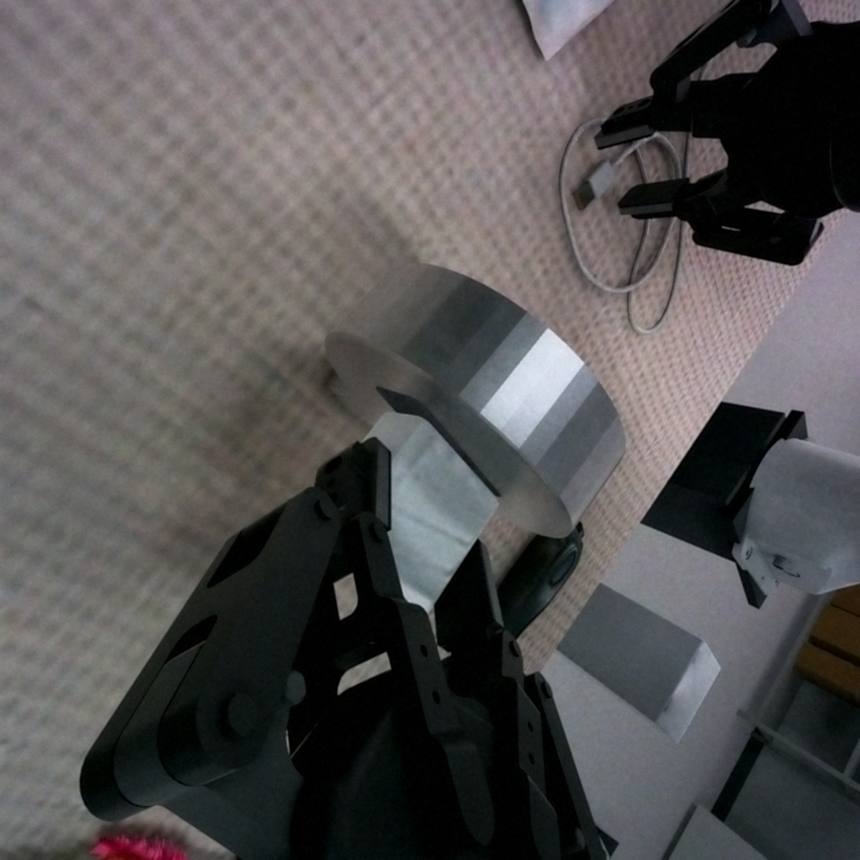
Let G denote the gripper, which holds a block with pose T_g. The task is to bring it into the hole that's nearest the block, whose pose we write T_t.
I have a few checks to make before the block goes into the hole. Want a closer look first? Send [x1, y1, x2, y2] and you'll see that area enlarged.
[300, 260, 580, 540]
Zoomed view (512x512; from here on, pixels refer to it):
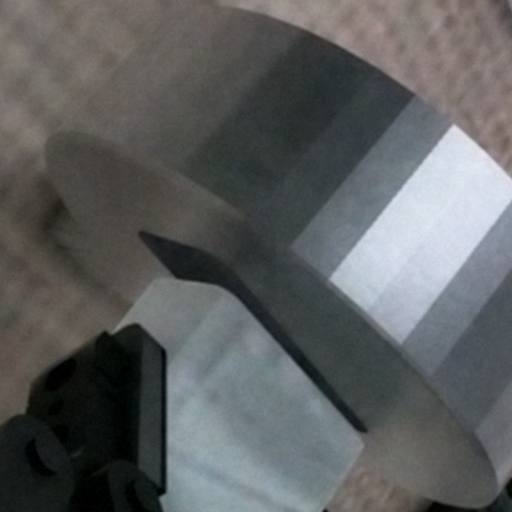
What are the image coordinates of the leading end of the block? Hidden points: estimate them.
(263, 361)
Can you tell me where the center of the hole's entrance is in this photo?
(254, 335)
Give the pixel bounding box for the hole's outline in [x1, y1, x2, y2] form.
[128, 226, 377, 440]
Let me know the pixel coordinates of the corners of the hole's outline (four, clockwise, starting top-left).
(128, 226), (220, 255), (377, 440), (279, 393)
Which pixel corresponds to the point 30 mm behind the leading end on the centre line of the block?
(176, 481)
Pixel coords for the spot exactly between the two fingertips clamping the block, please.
(205, 462)
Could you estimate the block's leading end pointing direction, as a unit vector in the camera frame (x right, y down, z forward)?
[0.57, -0.76, 0.32]
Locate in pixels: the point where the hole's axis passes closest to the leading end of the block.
(247, 344)
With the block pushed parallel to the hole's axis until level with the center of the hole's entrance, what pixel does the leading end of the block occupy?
(271, 352)
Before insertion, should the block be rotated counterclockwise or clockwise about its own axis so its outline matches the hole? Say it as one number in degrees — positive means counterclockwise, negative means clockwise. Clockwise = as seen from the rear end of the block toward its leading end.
-4
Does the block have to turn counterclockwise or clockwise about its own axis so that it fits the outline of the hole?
clockwise
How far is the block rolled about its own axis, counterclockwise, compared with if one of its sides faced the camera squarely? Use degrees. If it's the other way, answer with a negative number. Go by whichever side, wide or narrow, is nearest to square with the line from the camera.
-35
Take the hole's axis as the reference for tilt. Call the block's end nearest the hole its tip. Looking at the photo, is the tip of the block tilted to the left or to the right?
To the left.
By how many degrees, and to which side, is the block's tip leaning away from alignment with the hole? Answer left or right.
3 degrees, left
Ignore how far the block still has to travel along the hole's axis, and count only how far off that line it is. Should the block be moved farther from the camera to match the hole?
No
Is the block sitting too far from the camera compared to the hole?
Yes
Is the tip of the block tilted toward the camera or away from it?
away
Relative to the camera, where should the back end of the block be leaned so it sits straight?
Away from the camera
